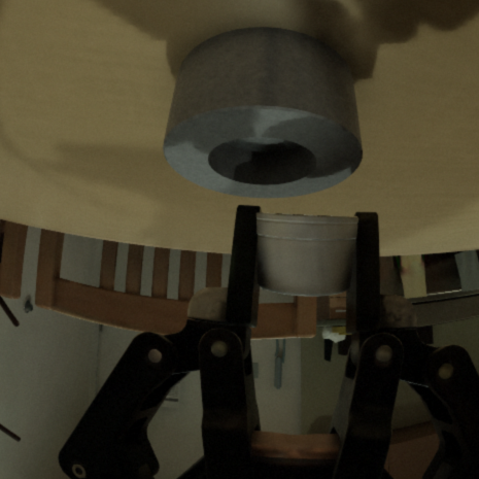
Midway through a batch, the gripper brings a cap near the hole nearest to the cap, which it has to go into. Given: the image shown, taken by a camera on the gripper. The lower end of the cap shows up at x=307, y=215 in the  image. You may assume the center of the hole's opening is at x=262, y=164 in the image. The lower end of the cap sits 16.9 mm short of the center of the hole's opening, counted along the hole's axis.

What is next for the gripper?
Tilt the cap's rear end 3° to the right and 18° nearer to the camera, pivoting on its leading end. Move the cap 14.6 mm to the left and 2.3 mm nearer to the camera. Then guide it straight in.
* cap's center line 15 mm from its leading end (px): x=304, y=261
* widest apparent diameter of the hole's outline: 109 px
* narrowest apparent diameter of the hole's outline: 47 px
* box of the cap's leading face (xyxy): [255, 212, 359, 216]
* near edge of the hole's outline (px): x=259, y=137
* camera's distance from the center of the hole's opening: 12.0 cm
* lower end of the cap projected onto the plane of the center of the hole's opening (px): x=306, y=167
